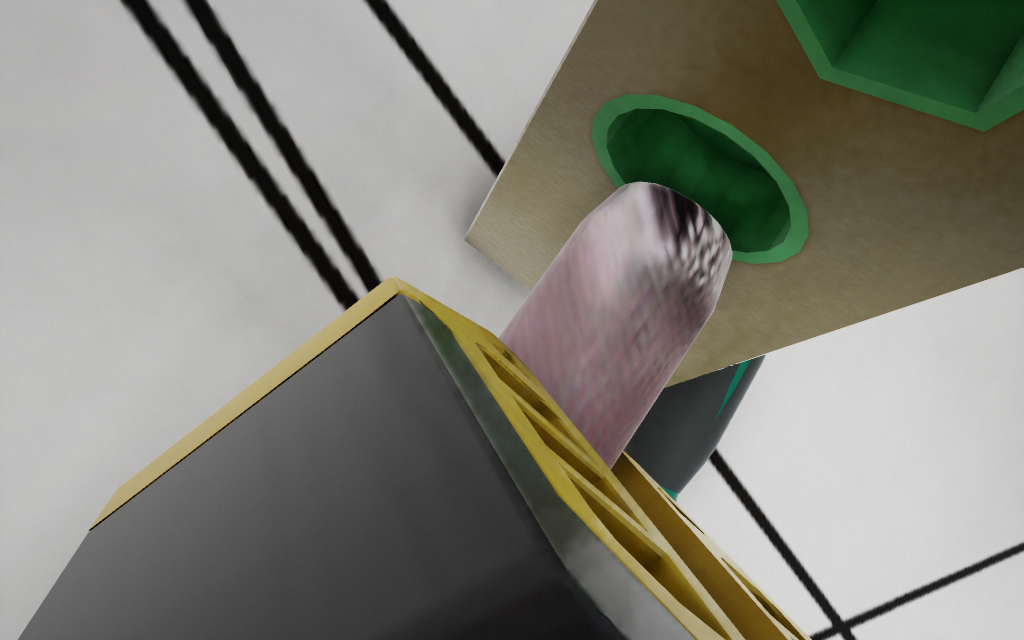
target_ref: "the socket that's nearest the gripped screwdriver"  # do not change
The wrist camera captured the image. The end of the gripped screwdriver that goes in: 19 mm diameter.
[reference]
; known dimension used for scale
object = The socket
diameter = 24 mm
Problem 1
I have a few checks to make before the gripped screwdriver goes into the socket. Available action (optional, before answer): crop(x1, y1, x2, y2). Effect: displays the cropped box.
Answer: crop(410, 30, 830, 450)
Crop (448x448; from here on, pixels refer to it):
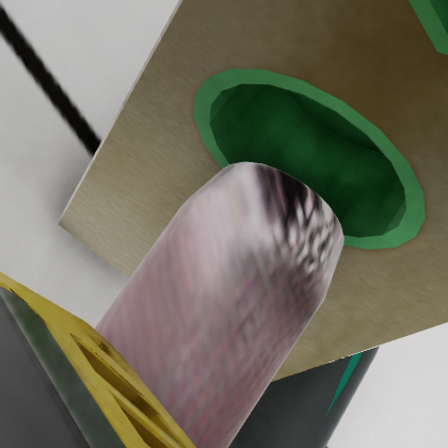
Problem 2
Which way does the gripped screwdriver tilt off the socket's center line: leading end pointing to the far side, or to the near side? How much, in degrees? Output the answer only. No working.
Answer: 2° to the near side
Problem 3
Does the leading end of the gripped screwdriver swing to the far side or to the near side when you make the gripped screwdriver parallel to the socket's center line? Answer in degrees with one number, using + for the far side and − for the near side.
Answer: 2
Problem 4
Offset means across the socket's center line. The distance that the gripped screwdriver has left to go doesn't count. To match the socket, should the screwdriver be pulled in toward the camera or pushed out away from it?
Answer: Pulled in
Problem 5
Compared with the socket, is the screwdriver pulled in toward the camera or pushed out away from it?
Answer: Pushed out
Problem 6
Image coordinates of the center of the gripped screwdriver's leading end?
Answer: [289, 198]
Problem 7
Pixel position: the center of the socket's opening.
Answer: [303, 164]
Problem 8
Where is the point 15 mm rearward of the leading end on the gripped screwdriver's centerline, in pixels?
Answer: [219, 300]
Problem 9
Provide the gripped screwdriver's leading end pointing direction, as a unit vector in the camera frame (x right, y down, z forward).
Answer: [0.56, -0.79, 0.25]
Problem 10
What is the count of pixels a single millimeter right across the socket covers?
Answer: 9.2
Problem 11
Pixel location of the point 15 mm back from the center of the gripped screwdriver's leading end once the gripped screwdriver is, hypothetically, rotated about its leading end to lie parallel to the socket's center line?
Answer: [219, 299]
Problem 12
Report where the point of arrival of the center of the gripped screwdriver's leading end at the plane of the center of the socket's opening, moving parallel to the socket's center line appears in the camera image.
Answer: [293, 191]
